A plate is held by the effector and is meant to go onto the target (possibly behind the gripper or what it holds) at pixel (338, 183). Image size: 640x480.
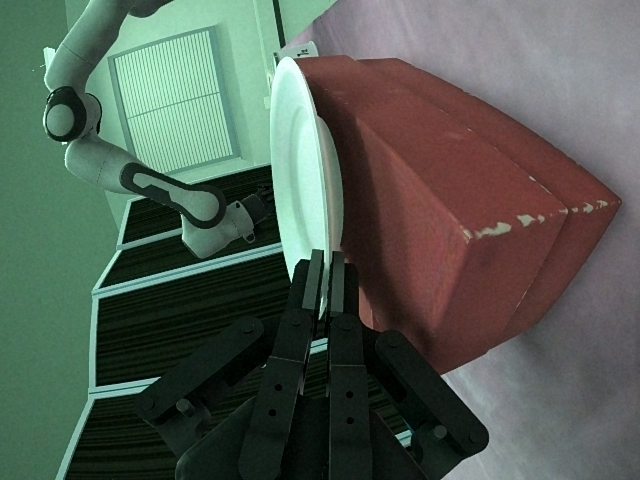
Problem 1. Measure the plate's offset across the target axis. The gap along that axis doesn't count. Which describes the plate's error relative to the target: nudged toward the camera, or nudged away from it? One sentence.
It's nudged away from the camera.
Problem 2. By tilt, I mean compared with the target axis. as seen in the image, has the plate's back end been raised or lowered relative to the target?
it's been raised.
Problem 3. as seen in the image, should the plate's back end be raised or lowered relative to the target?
it should be lowered.
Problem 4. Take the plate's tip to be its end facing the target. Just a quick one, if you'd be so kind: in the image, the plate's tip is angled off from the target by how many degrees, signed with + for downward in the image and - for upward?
+7°
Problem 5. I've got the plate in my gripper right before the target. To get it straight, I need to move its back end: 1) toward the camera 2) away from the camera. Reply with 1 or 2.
2
